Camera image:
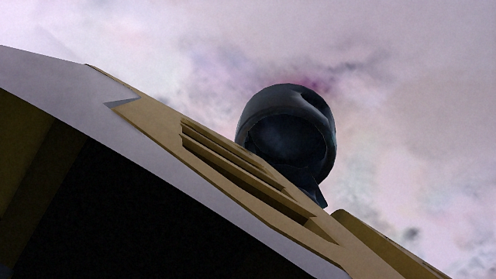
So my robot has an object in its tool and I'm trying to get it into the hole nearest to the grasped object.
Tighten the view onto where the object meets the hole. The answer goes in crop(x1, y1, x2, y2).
crop(170, 19, 430, 279)
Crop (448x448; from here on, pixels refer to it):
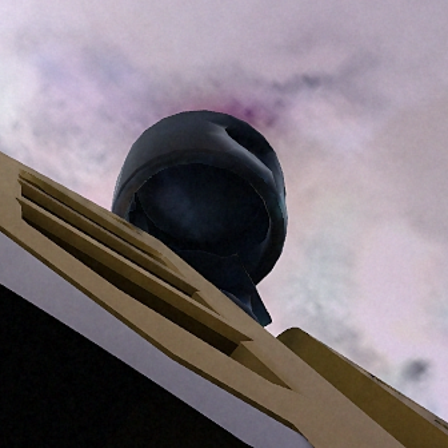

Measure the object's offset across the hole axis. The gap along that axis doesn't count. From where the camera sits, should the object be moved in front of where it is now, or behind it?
in front

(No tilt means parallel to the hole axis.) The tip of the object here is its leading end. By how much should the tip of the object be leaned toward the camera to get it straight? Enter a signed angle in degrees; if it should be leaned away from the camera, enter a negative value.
3°

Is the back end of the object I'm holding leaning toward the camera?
Yes.

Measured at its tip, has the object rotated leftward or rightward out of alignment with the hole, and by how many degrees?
Leftward, 2°

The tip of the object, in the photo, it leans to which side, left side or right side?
left
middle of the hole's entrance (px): [197, 232]
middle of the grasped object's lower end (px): [191, 312]
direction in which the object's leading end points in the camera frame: [0.07, -0.41, 0.91]
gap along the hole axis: 0.001 m
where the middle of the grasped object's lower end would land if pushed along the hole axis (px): [191, 303]
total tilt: 4 degrees
